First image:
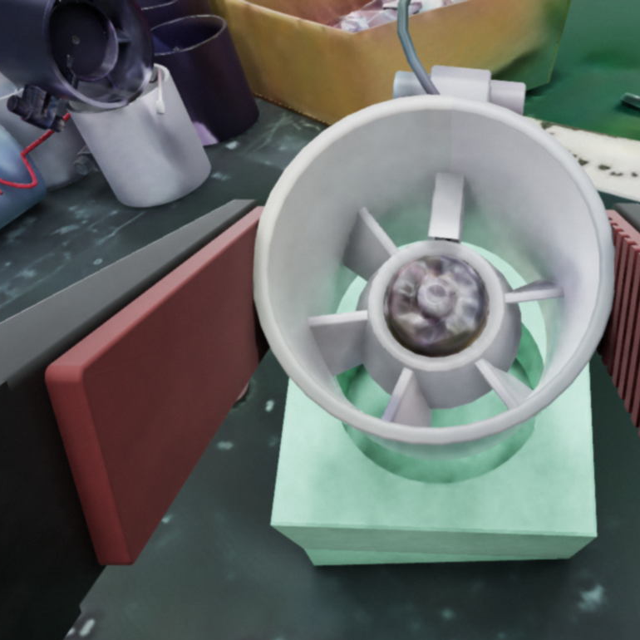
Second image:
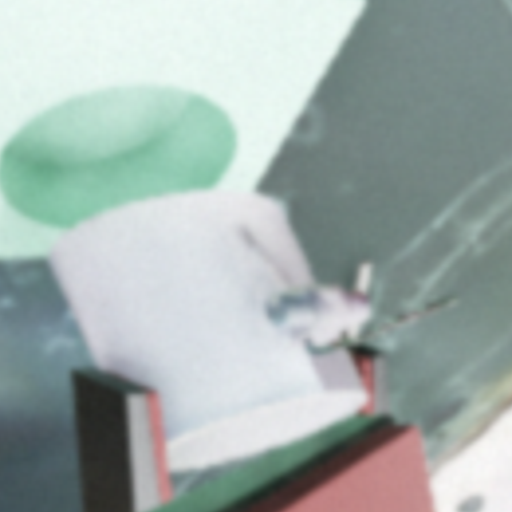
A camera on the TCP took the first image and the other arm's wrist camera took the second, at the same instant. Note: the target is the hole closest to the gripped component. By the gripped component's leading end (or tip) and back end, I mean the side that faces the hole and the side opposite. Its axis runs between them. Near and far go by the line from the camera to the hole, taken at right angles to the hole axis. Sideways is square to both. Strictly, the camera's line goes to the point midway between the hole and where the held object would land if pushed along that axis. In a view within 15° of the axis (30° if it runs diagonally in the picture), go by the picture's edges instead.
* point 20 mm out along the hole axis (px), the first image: (438, 347)
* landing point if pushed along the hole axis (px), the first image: (440, 380)
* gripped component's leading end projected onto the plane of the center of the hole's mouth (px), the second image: (124, 162)
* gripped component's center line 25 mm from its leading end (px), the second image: (213, 326)
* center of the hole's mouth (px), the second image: (124, 162)
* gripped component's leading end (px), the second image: (171, 237)
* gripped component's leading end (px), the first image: (438, 342)

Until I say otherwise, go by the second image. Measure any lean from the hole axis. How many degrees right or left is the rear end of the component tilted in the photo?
7° left.
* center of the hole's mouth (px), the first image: (439, 379)

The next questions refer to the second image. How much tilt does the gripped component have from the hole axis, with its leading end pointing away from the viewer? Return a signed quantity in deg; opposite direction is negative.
-11

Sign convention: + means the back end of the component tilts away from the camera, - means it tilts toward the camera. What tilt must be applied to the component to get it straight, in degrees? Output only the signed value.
-11
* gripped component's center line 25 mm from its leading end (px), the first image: (436, 314)

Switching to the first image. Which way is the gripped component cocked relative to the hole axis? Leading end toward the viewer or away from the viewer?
away

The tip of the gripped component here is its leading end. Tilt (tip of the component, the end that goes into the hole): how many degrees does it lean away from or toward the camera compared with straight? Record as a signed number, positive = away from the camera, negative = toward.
13°
